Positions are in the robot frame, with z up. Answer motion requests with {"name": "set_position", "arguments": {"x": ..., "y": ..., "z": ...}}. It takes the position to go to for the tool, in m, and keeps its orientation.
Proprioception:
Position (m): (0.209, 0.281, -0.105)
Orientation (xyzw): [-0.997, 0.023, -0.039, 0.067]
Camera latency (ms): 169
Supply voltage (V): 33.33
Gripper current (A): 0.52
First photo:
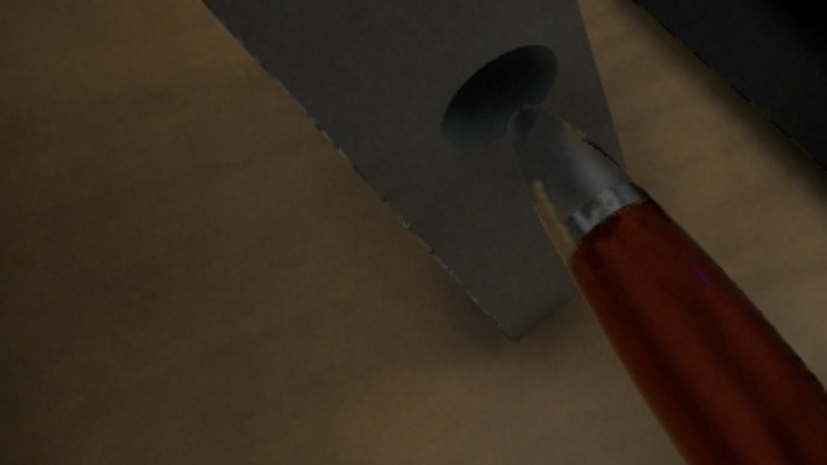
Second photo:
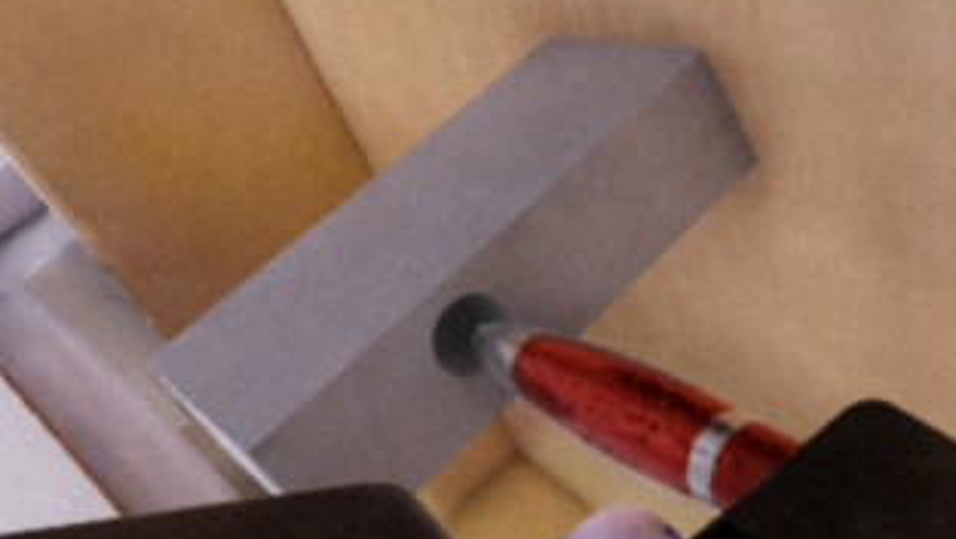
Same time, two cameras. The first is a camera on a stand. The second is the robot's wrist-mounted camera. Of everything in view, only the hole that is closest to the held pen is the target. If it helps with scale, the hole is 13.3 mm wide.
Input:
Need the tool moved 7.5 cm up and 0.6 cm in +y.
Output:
{"name": "set_position", "arguments": {"x": 0.209, "y": 0.287, "z": -0.030}}
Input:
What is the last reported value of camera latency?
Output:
169 ms
